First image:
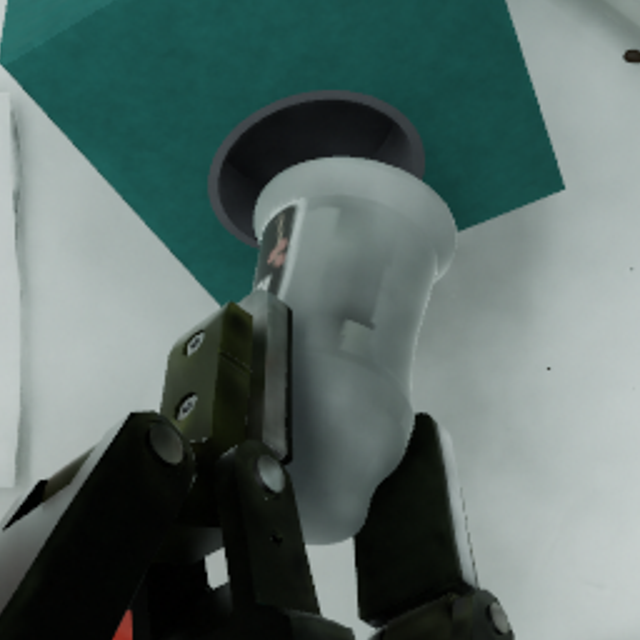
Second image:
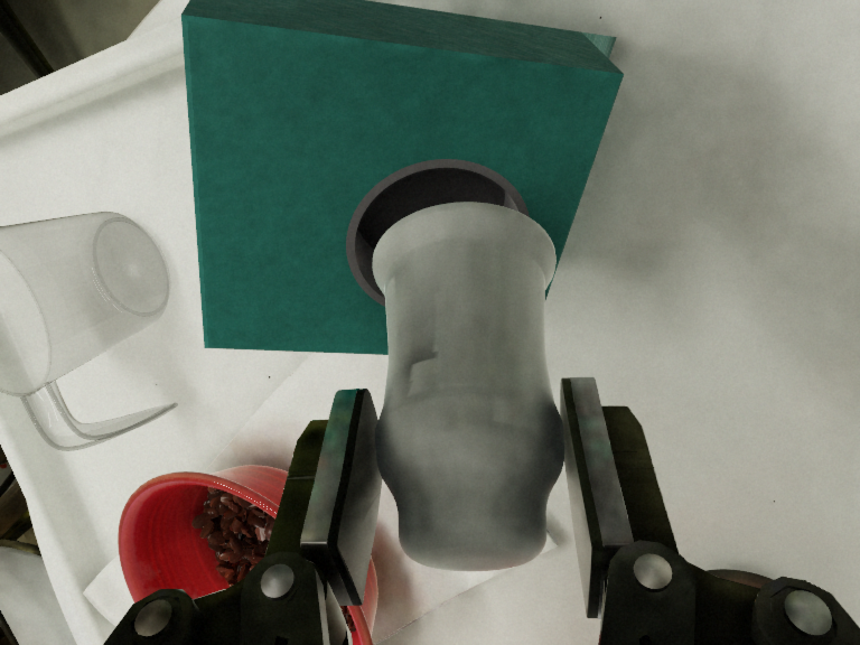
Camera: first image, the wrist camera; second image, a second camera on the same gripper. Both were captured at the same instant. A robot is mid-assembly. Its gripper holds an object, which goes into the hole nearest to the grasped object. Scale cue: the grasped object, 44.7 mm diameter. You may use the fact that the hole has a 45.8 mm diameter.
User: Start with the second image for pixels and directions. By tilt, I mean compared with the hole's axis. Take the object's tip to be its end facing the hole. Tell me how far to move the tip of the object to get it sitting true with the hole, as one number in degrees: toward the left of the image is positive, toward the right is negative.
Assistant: 11°
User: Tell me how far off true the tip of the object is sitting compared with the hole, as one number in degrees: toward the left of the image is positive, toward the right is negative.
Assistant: -11°
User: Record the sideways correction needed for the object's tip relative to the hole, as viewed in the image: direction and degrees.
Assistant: Left, 11°
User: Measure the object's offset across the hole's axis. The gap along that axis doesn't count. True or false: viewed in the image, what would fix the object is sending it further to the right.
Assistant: False
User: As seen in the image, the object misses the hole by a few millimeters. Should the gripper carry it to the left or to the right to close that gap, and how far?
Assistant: To the left, 5 mm
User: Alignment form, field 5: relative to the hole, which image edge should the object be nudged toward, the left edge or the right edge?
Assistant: Left edge
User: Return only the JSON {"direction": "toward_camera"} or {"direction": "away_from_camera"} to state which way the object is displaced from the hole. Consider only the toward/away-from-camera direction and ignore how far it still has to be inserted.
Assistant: {"direction": "toward_camera"}
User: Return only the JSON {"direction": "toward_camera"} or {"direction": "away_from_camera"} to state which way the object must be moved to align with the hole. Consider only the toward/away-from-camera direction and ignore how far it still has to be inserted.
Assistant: {"direction": "away_from_camera"}
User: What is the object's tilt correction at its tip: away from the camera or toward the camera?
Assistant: The tip needs 15° away from the camera.
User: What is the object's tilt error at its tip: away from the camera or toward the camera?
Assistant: The tip is off by 15° toward the camera.
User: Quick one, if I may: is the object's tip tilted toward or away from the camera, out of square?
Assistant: Toward
